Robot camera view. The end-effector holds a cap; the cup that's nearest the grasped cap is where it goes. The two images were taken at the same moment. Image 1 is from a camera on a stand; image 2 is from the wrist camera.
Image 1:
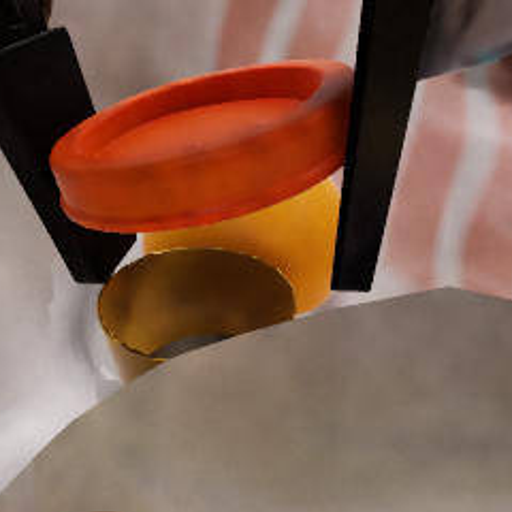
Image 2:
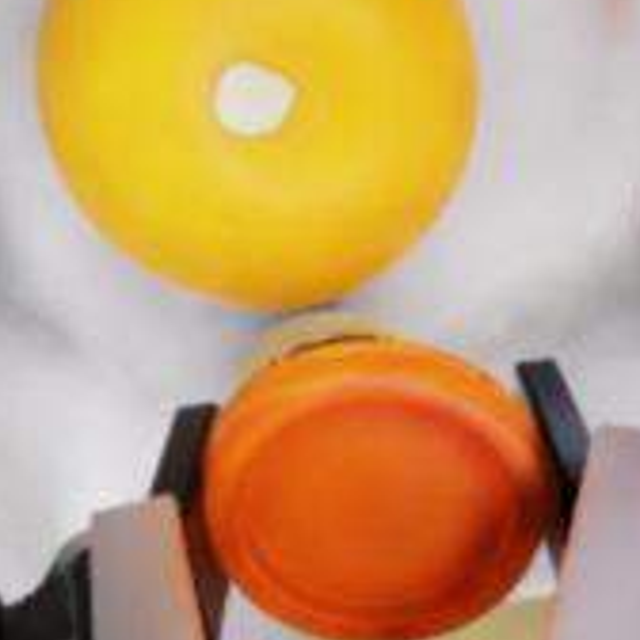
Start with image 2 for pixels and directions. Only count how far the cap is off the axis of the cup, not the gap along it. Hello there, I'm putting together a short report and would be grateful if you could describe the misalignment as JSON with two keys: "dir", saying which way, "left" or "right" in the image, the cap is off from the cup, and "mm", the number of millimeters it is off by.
{"dir": "right", "mm": 1.5}
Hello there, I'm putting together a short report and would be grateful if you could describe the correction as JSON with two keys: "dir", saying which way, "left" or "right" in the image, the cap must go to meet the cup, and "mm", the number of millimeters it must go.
{"dir": "left", "mm": 1.5}
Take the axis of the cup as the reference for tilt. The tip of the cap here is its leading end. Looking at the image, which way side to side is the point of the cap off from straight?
Right
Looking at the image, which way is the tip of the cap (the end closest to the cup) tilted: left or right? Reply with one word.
right
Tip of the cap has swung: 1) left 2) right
2
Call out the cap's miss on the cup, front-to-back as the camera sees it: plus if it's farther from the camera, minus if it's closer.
-4.5 mm
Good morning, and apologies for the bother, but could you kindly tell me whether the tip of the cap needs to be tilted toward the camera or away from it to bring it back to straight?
Away
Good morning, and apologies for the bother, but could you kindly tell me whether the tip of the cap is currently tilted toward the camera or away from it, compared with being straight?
Toward
